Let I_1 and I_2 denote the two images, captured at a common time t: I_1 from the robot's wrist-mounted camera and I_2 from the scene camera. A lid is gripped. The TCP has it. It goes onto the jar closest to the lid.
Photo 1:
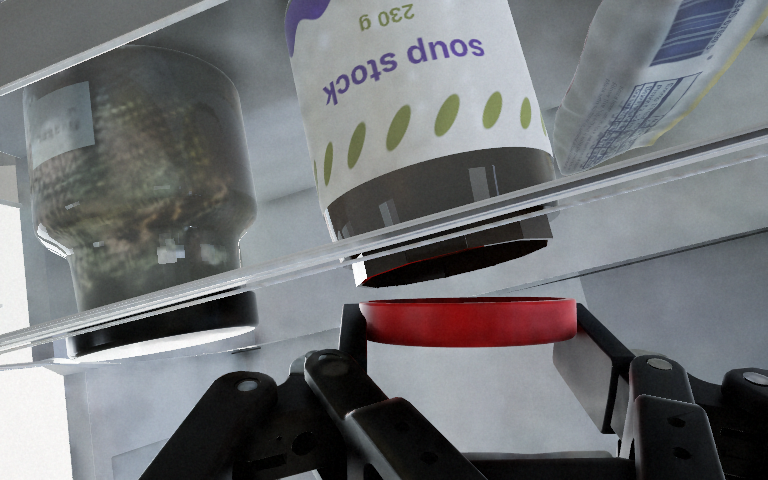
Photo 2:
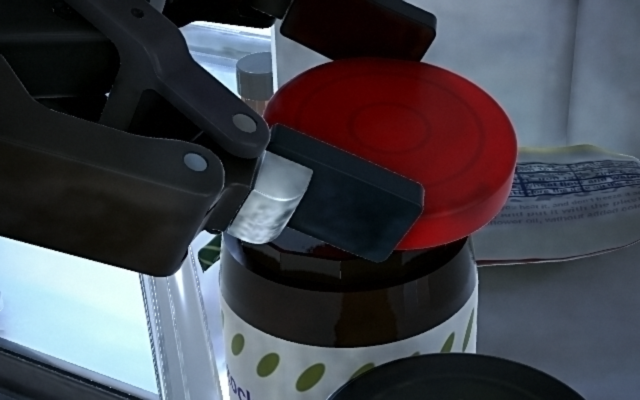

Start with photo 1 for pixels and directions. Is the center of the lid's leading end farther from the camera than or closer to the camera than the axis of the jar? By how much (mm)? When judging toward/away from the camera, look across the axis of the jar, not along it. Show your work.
Photo 1: leading end at (464, 299), jar at (454, 266)
Photo 2: leading end at (385, 161), jar at (345, 197)
Let g be the gap along the axis, d the offset away from photo 1's camera, and s the offset to the right in photo 1
s ≈ 0.7 mm
In photo 1 it looks 10.4 mm out along the axis: 0.99 g + 0.11 d = 10.4
In photo 2 it looks 10.4 mm across the axis (right is positive): 1.0 d - 0.08 s = 10.4
Solving: g = 9.3 mm, d = 10.5 mm
Final answer: farther, 10.5 mm
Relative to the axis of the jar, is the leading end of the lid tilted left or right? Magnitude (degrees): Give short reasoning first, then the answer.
Leading end at (464, 299)
10 mm back along its center line: (465, 332)
If it were straight, that would be at (471, 332)
The difference has a component of 6.4 px left
At about 3.34 px/mm, that's 6.4 / 3.34 = 1.9 mm
Its tail end leans asin(1.9 / 10) = 11° that way, so its leading end points right
Final answer: right, 11 degrees
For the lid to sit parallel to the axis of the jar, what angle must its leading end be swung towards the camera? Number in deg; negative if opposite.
-4
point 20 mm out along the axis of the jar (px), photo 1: (470, 335)
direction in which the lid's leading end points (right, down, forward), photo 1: [-0.02, -1.00, 0.09]
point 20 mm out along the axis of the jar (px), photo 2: (343, 128)
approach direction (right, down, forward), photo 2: [0.04, 0.85, 0.52]
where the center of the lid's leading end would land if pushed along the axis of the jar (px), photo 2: (385, 193)
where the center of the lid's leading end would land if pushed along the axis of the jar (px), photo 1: (457, 269)
